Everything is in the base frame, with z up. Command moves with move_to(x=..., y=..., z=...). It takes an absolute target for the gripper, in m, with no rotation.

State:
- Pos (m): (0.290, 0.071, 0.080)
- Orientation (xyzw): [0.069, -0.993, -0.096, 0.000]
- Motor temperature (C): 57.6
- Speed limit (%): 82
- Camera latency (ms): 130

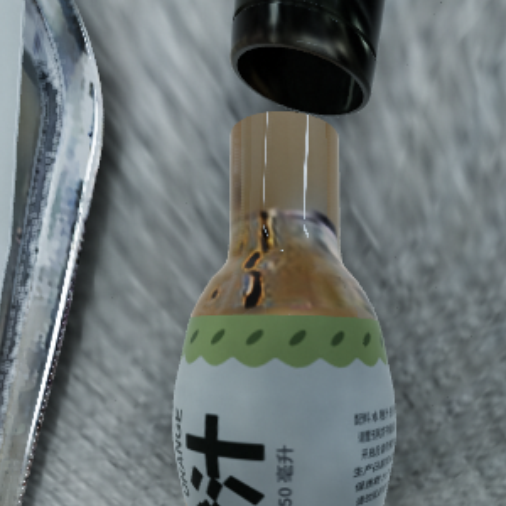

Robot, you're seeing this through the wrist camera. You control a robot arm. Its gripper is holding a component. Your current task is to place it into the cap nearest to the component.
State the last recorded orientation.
[0.069, -0.993, -0.096, 0.000]
